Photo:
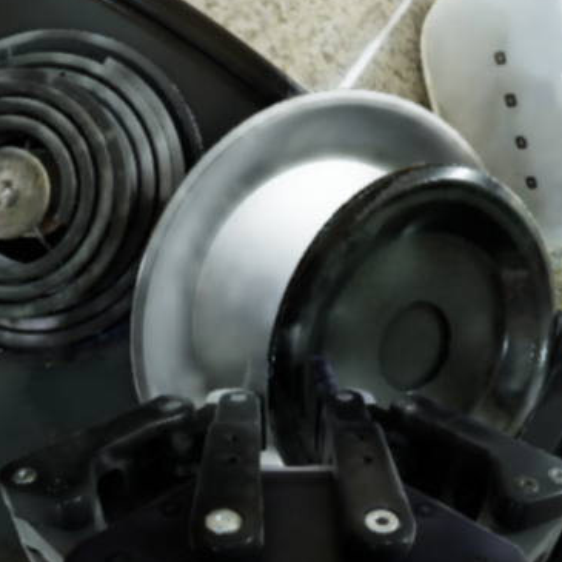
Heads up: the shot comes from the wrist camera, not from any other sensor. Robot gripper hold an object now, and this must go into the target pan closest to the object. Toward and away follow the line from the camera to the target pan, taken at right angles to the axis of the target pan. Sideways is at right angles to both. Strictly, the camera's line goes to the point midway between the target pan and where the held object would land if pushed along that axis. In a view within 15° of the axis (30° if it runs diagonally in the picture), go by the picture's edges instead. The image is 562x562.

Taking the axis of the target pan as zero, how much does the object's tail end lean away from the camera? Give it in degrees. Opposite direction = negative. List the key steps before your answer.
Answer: If it were straight, the object would be seen about 47° from end-on
It's seen about 40° from end-on
Its tail end leans 47 - 40 = 7° nearer to the camera, so its leading end points further from the camera
Final answer: -7
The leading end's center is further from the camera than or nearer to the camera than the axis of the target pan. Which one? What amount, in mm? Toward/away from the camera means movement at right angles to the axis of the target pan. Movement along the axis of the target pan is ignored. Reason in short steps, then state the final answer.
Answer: Leading end at (411, 345), target pan at (375, 329)
Gap along the axis ≈ 51.2 mm
Pushed straight in, it lands at (359, 322)
Its miss has a component of 18.2 px nearer to the camera
Scale that way ≈ 1.16 px/mm
Offset = 18.2 / 1.16 = 15.7 mm
Final answer: 15.7 mm nearer
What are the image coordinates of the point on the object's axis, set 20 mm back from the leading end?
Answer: (433, 356)
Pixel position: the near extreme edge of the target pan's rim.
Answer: (158, 235)
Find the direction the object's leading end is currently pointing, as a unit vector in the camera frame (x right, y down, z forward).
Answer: [-0.27, -0.20, 0.94]
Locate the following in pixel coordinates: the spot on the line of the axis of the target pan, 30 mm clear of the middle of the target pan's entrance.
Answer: (404, 343)
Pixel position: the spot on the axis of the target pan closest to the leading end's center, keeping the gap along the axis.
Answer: (428, 353)
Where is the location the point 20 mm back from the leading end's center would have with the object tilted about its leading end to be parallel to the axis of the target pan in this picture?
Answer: (436, 357)
